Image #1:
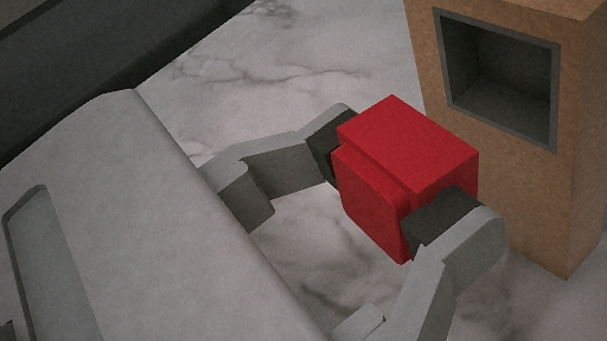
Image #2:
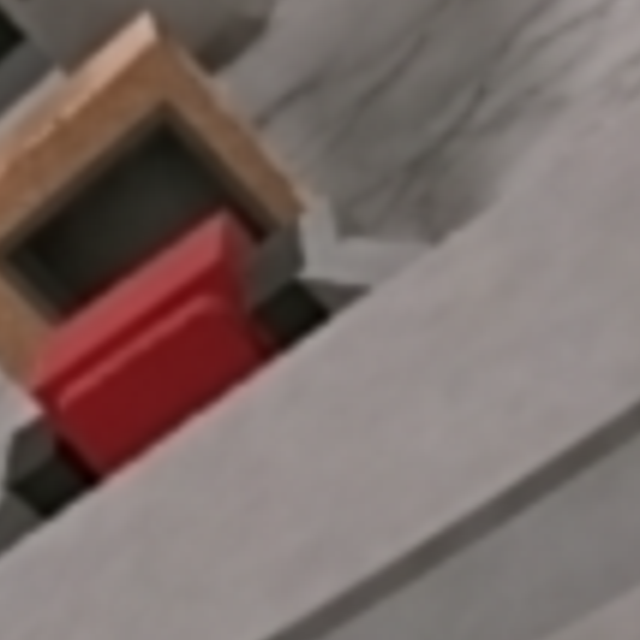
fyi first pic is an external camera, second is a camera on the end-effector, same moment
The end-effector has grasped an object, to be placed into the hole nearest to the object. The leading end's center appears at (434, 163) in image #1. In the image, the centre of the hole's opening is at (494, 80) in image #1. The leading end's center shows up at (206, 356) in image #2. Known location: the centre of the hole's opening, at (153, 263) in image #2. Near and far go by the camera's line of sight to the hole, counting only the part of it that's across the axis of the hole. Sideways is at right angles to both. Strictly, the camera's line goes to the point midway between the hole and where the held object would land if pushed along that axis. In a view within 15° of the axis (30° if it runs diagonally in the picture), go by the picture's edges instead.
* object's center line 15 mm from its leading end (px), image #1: (391, 191)
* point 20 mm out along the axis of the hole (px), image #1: (448, 124)
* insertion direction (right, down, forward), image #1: [0.72, -0.63, 0.27]
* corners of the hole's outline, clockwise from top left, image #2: (1, 257), (164, 117), (302, 270), (143, 397)
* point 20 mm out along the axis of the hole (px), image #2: (162, 311)
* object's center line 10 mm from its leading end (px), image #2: (201, 387)
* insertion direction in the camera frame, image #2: [-0.06, -0.44, 0.89]
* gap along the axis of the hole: 29 mm
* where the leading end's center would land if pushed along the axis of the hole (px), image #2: (188, 280)
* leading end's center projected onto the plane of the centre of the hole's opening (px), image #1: (502, 99)
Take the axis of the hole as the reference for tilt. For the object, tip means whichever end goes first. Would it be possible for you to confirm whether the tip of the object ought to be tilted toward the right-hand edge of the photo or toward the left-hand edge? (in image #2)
It ought to be tilted toward the left-hand edge.
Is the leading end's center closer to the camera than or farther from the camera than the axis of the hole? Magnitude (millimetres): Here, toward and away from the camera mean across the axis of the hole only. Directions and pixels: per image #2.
4 mm farther
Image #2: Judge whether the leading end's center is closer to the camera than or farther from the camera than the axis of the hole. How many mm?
4 mm farther
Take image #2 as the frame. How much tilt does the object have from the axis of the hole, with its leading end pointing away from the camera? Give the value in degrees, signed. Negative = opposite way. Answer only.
1.9
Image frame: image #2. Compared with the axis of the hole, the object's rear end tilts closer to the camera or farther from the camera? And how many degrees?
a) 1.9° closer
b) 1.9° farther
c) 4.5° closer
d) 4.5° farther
a
